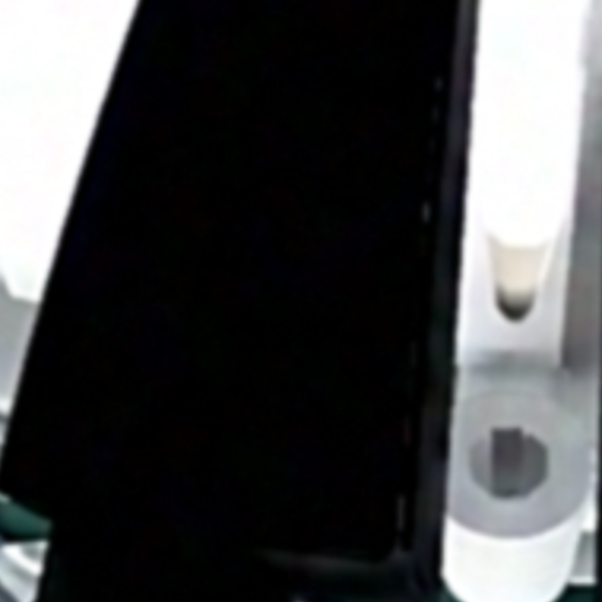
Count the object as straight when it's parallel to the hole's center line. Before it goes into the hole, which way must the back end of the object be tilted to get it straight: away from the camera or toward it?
The back end must be tilted 15° toward the camera.

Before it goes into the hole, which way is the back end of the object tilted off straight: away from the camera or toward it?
The back end is tilted 15° away from the camera.

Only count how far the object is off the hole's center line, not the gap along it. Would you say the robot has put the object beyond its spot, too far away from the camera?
Yes
